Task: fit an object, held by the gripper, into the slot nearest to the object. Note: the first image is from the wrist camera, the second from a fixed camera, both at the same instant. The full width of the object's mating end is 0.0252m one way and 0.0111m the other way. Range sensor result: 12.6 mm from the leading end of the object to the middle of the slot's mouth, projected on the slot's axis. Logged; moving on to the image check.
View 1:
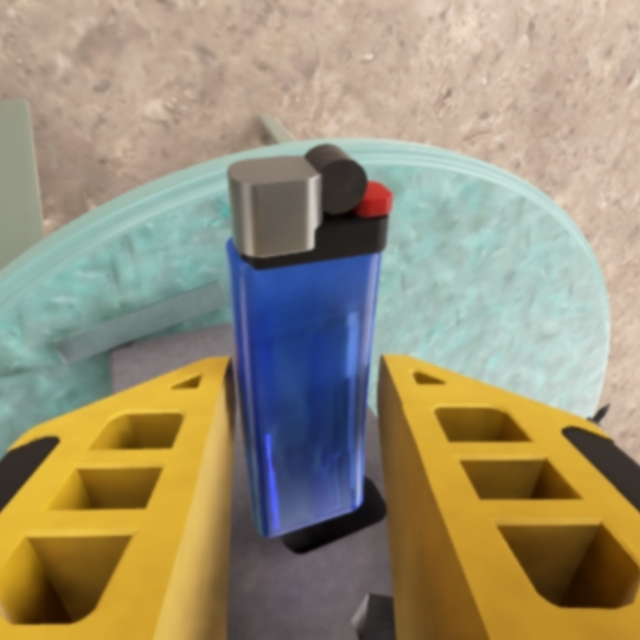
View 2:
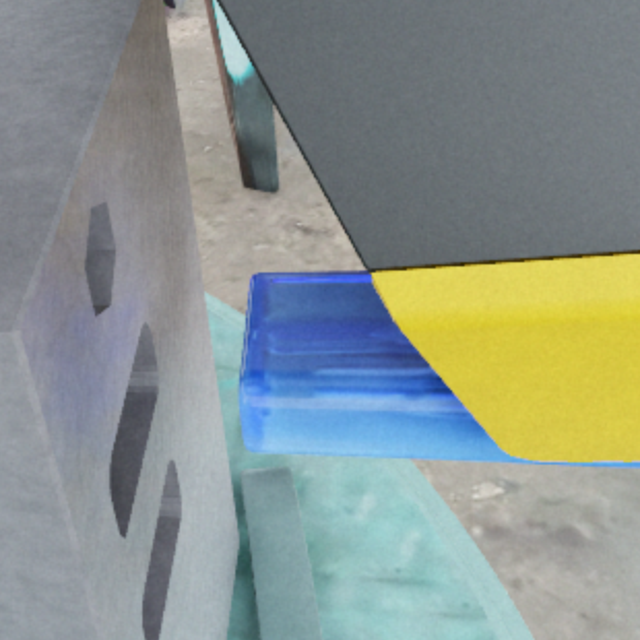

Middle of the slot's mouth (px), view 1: [331, 513]
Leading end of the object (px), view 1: [306, 503]
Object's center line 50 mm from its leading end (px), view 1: [309, 324]
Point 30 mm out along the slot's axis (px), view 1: [337, 425]
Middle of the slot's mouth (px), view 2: [135, 423]
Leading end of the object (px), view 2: [246, 358]
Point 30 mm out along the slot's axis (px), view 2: [402, 437]
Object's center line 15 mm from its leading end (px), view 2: [380, 358]
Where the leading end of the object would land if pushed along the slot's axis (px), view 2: [142, 355]
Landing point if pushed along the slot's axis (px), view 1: [305, 538]
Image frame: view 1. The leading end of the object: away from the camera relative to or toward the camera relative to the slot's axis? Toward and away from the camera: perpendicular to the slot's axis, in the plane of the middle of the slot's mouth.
Toward
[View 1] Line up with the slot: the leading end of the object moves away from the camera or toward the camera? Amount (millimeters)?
Away, 6.8 mm
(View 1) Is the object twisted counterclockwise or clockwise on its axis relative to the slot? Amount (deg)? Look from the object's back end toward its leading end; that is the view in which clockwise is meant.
Clockwise, 5°
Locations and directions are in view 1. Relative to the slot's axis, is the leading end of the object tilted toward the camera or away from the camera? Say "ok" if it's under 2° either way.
ok
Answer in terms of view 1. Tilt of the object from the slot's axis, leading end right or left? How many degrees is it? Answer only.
0°
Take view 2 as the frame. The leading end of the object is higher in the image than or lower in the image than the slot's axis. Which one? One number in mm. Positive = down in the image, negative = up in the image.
-8.4
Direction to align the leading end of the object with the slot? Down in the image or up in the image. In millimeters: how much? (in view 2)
Down, 8.4 mm
